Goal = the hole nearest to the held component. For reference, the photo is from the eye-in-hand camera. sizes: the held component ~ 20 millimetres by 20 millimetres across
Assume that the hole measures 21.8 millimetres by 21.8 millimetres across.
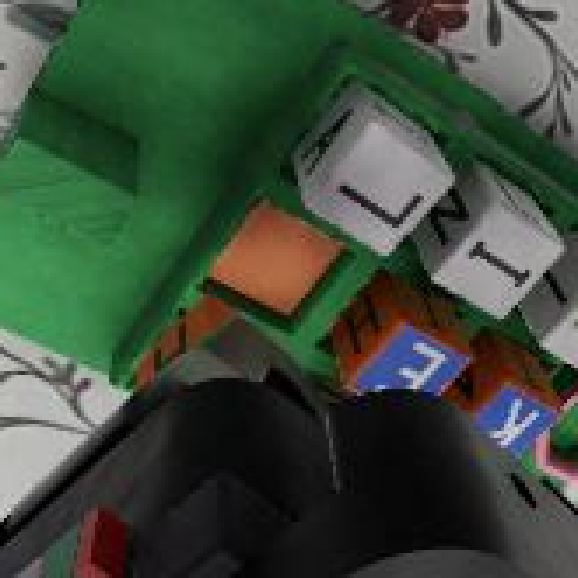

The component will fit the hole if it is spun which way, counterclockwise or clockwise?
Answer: counterclockwise

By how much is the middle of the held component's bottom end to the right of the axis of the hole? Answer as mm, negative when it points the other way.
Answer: -13.9

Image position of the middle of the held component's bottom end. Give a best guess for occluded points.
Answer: [213, 357]

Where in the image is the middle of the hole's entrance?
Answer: [276, 270]

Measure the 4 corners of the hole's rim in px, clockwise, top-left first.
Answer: [260, 198], [358, 252], [291, 334], [195, 287]

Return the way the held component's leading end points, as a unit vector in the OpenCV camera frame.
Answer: [-0.02, -0.50, 0.86]

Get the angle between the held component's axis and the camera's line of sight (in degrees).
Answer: 34.2°

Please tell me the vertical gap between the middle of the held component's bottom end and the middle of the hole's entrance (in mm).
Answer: 25.8 mm

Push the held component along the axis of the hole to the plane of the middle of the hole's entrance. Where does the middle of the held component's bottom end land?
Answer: [207, 277]
